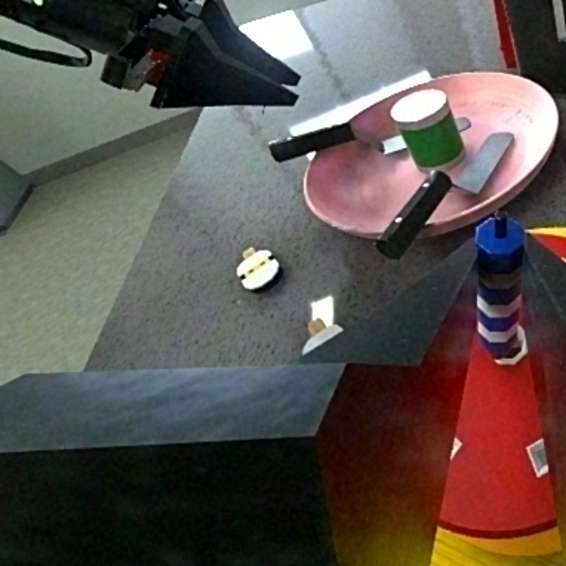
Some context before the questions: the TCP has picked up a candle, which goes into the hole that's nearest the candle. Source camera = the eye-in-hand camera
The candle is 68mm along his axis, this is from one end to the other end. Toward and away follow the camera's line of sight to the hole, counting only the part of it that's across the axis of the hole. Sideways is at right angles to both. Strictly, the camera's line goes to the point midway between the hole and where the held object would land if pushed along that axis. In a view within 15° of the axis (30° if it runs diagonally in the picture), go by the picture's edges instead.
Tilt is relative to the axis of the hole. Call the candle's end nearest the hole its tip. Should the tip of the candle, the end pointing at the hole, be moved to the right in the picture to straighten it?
Yes
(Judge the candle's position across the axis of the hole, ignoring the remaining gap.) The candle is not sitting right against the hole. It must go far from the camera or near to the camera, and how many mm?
Far from the camera, by 1.4 mm.
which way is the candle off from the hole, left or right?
left
